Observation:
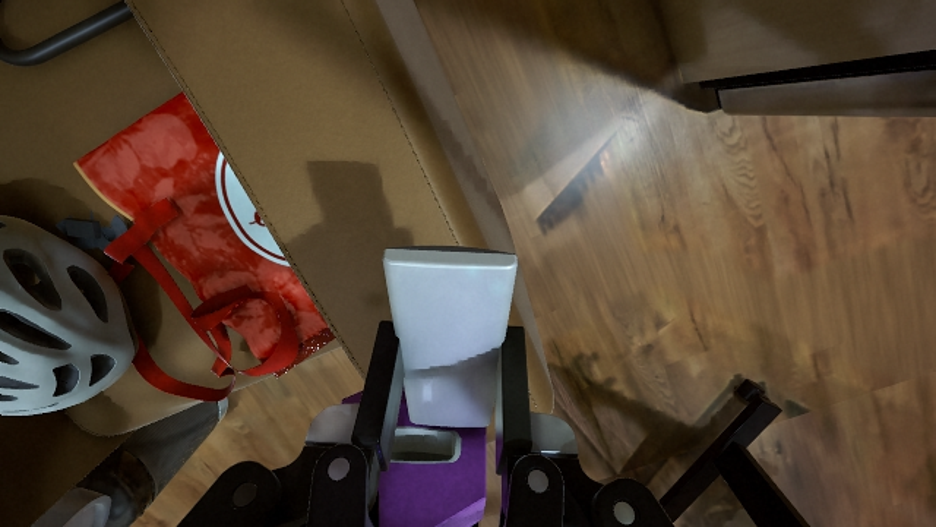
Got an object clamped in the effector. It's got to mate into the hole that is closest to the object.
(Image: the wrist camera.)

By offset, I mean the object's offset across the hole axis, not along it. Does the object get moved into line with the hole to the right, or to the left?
left
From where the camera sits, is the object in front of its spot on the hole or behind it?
behind
